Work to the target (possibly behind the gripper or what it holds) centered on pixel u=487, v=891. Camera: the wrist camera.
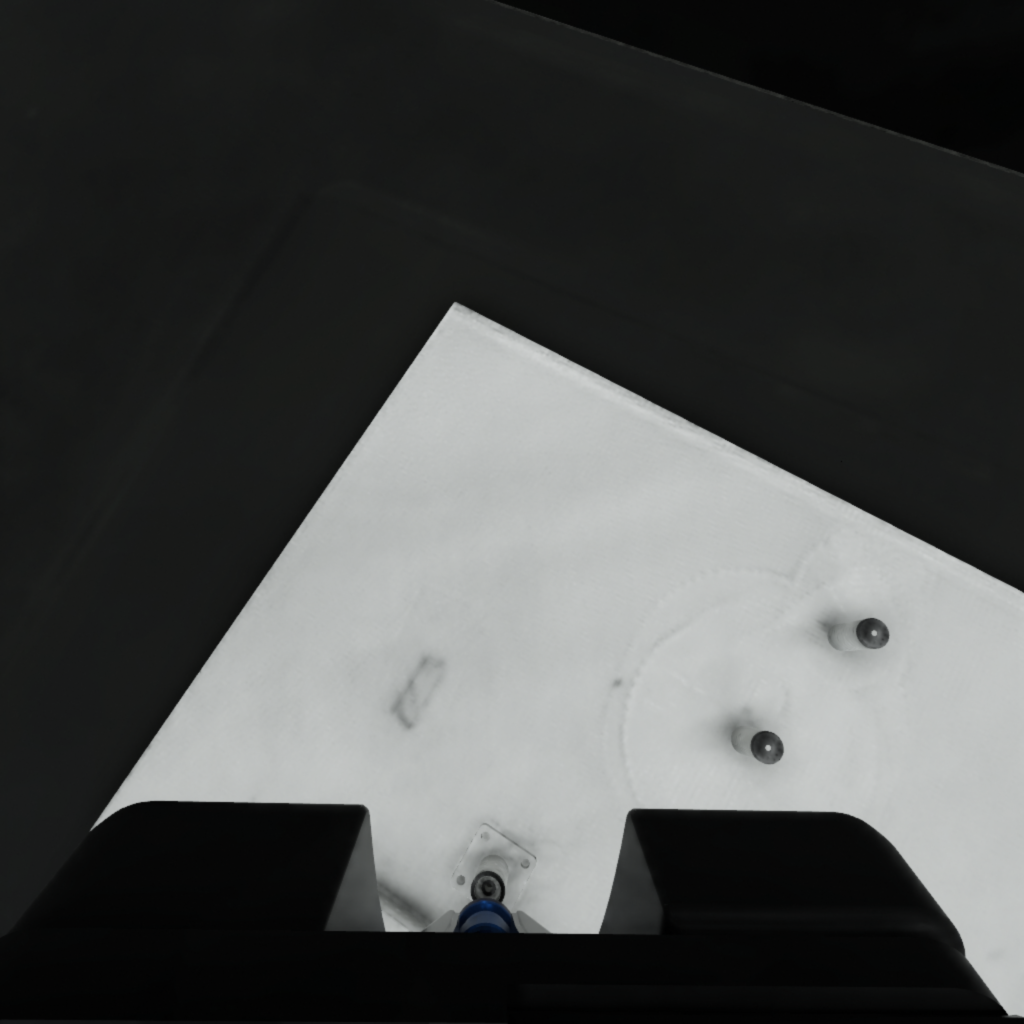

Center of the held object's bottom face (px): (484, 931)
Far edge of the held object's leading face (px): (475, 966)
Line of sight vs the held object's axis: 19°
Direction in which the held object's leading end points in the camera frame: [-0.04, 0.26, 0.97]
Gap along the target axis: 3.6 mm
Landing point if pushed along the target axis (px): (486, 925)
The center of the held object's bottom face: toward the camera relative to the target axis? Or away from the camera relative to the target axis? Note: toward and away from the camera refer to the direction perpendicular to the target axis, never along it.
Away
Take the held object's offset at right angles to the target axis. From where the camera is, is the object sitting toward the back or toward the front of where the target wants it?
back
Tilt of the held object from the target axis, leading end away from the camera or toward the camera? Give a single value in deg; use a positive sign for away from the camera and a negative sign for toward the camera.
2
